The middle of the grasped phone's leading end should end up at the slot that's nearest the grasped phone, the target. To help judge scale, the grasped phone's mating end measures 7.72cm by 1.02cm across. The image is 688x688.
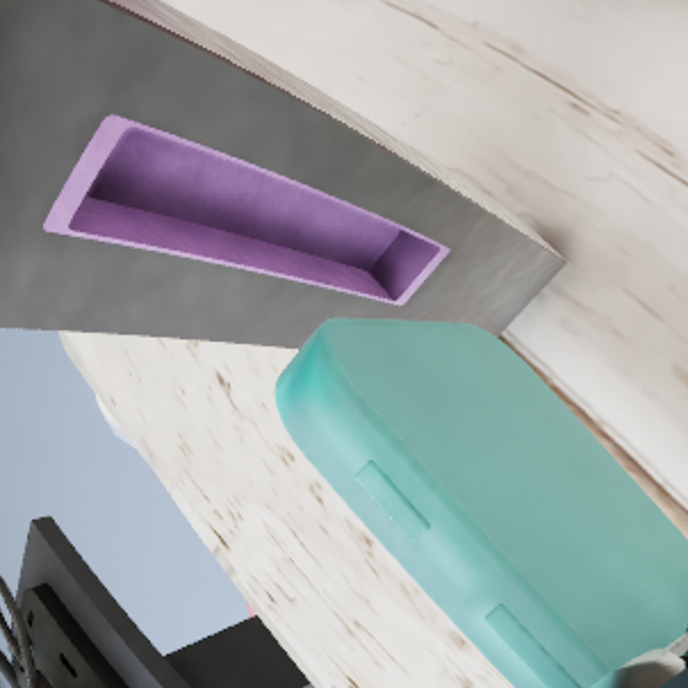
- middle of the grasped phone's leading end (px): (397, 340)
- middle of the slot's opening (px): (299, 235)
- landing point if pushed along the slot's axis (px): (328, 266)

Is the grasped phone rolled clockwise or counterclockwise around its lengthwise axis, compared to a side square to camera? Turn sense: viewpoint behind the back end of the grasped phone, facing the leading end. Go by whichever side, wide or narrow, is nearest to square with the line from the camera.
counterclockwise

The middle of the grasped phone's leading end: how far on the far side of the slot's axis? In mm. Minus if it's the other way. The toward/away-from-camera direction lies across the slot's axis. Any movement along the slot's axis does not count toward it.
13.0

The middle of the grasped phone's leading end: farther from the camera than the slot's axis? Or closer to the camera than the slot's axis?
farther

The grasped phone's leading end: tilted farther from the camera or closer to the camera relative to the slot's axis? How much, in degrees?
7° closer

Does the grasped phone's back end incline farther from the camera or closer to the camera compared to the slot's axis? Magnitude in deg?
7° farther
